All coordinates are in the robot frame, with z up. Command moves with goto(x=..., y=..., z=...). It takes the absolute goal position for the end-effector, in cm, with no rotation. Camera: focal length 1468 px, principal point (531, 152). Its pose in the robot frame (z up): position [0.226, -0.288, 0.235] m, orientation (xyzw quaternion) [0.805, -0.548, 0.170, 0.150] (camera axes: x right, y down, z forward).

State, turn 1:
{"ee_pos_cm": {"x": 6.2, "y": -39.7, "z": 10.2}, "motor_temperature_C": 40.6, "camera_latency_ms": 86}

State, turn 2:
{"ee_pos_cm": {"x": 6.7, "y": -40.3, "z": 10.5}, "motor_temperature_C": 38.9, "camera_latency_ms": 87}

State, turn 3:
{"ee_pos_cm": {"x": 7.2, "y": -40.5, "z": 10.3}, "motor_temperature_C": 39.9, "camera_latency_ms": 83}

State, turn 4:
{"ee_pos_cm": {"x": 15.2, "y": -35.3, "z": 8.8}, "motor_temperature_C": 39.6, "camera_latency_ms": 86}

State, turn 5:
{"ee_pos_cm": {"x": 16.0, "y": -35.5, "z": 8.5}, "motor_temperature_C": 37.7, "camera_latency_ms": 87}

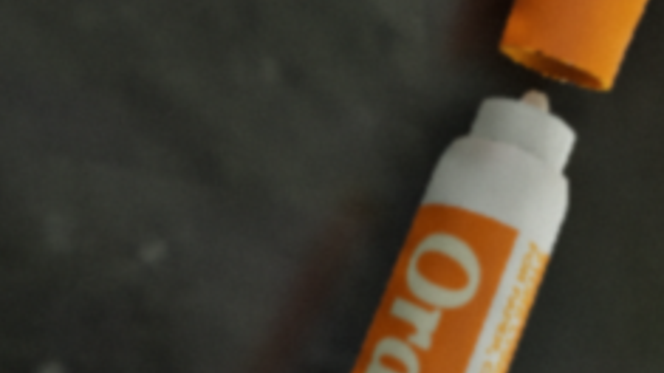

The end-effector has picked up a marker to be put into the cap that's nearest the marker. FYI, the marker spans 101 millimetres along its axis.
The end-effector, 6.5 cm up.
goto(x=16.0, y=-35.5, z=15.0)
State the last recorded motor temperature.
37.7 C
